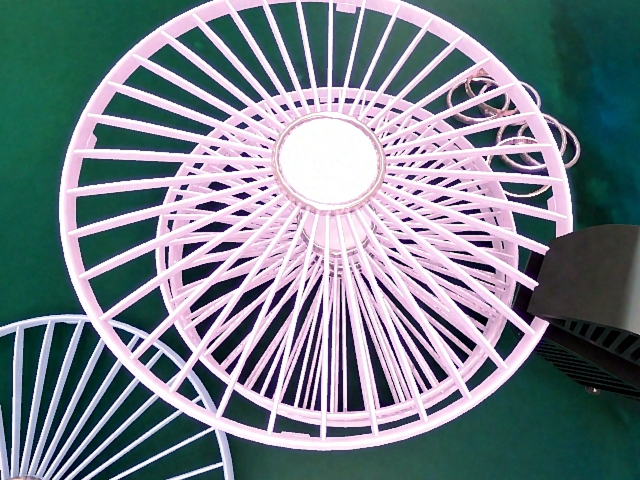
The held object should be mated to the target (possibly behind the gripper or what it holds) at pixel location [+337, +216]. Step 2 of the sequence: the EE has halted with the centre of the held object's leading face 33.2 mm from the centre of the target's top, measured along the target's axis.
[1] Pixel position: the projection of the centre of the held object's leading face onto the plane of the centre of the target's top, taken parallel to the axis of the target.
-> x=323, y=226

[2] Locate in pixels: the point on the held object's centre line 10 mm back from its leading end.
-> x=328, y=162

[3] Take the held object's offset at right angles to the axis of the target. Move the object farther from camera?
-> Yes

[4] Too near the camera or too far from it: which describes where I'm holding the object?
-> Too near the camera.

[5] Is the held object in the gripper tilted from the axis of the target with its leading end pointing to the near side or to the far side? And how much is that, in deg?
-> 3 deg to the far side

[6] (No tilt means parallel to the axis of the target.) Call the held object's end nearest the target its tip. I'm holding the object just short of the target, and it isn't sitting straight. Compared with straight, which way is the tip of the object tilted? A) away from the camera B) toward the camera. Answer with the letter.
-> A

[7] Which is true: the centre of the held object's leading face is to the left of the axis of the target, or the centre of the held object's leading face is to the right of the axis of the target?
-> Left

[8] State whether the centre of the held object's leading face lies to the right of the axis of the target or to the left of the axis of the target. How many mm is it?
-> 4.9 mm left

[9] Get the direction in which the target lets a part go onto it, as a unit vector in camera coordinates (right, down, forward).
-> [-0.01, 0.39, 0.92]

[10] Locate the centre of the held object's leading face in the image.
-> x=325, y=179
